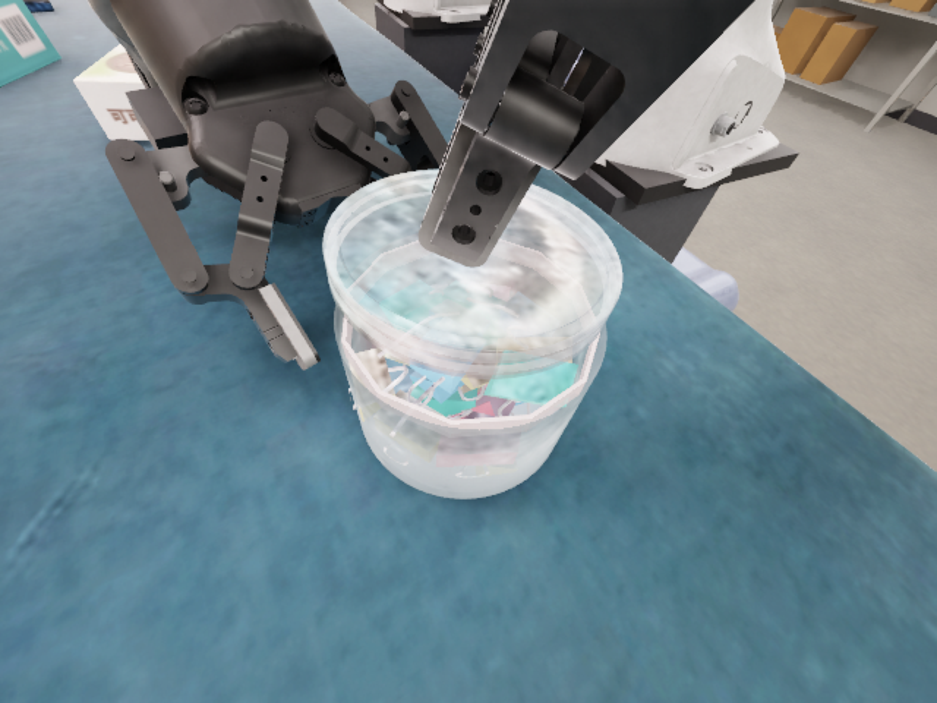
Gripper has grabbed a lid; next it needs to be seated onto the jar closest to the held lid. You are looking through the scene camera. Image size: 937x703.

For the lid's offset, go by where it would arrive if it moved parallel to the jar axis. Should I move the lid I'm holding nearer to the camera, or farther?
I should move it nearer.
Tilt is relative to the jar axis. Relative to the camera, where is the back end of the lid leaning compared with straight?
Away from the camera
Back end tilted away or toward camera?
away
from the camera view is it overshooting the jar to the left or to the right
to the left
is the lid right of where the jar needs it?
no
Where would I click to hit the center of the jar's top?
(472, 310)
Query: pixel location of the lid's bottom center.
(473, 267)
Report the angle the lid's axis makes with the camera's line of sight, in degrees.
53 degrees
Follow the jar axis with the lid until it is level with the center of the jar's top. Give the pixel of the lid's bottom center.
(471, 285)
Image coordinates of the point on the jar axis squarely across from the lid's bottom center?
(474, 292)
